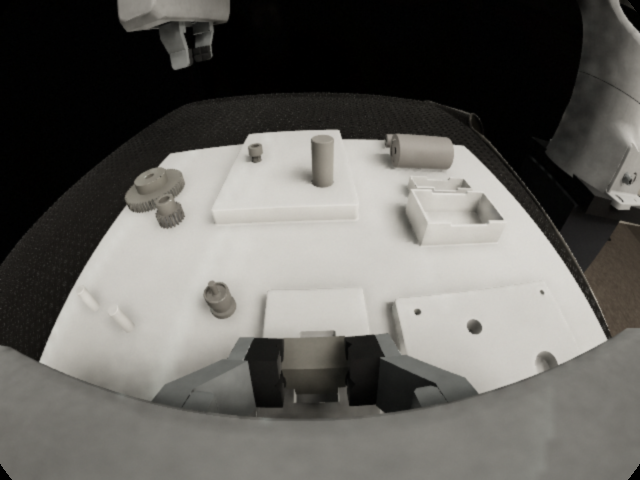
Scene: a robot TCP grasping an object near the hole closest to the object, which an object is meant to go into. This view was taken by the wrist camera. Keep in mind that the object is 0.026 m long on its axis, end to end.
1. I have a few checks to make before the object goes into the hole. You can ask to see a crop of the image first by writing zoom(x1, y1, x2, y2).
zoom(270, 330, 370, 430)
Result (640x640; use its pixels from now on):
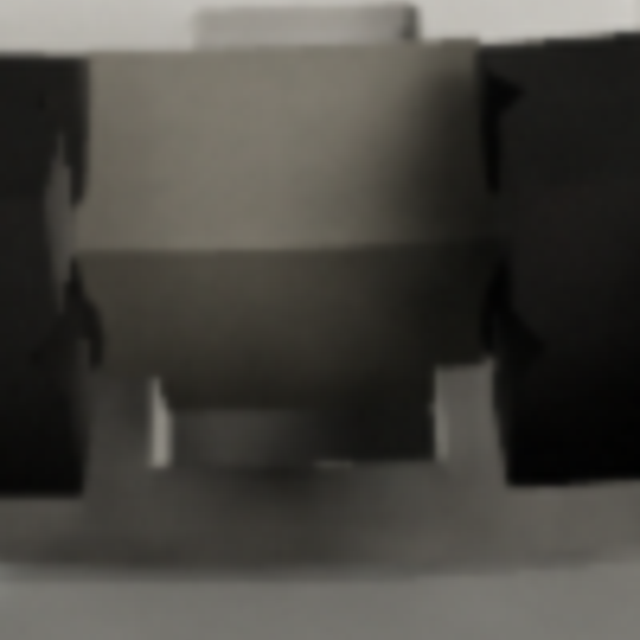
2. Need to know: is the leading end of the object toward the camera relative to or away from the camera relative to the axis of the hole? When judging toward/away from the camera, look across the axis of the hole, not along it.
away
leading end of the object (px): (297, 352)
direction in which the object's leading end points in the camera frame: [0.02, 0.82, 0.57]
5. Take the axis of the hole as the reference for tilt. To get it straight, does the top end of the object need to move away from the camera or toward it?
Toward
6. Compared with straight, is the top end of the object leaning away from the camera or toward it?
Away
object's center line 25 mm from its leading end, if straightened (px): (285, 217)
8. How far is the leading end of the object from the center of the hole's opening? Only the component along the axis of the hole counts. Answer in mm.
Can't tell exactly when looking along the axis: roughly 0 to 12 mm. A look from the side would settle it.
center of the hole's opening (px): (297, 391)
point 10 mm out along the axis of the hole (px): (293, 350)
